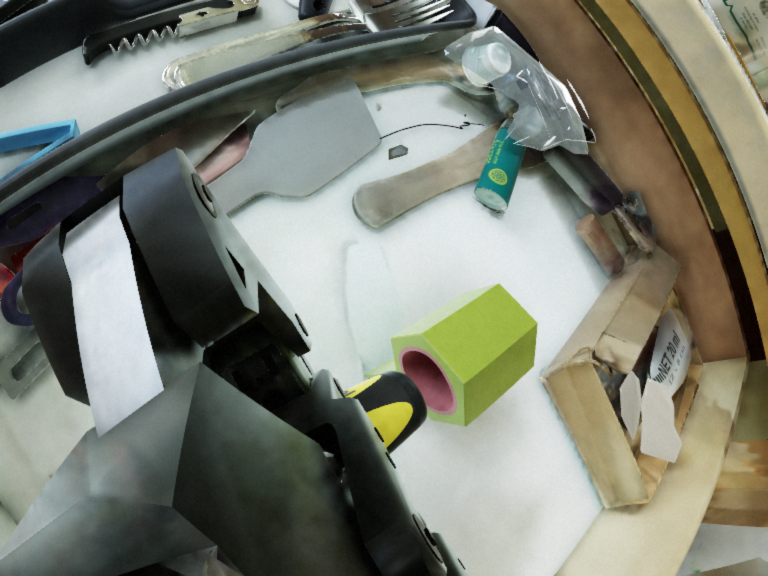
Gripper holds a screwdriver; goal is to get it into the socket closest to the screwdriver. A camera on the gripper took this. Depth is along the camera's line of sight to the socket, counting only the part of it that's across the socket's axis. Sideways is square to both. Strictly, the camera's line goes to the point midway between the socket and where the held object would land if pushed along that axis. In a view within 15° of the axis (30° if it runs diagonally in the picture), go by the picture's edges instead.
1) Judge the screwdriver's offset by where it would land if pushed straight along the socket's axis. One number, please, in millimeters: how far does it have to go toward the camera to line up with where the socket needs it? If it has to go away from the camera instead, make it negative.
-9.7 mm
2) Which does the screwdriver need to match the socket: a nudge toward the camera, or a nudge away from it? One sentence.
It needs a nudge away from the camera.
